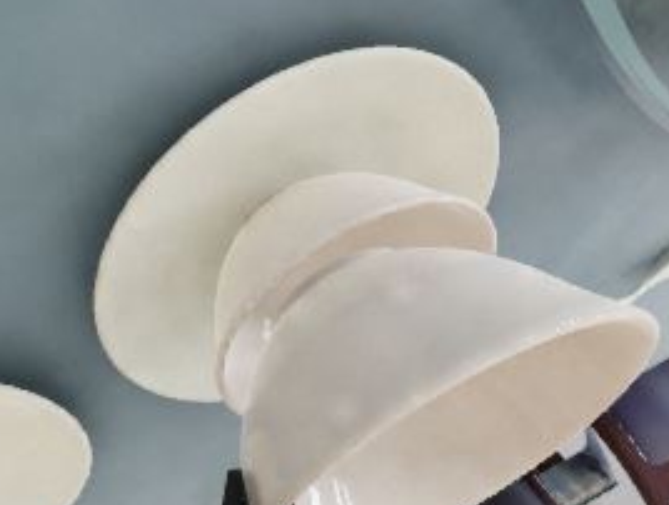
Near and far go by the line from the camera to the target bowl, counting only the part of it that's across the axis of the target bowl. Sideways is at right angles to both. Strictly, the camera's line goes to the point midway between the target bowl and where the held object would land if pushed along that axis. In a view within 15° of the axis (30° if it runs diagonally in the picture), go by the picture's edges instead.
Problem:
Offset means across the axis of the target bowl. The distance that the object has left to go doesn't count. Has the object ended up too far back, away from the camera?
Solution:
No
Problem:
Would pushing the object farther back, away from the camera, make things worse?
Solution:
No
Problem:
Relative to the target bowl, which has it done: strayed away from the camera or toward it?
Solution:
toward
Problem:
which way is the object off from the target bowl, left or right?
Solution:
left
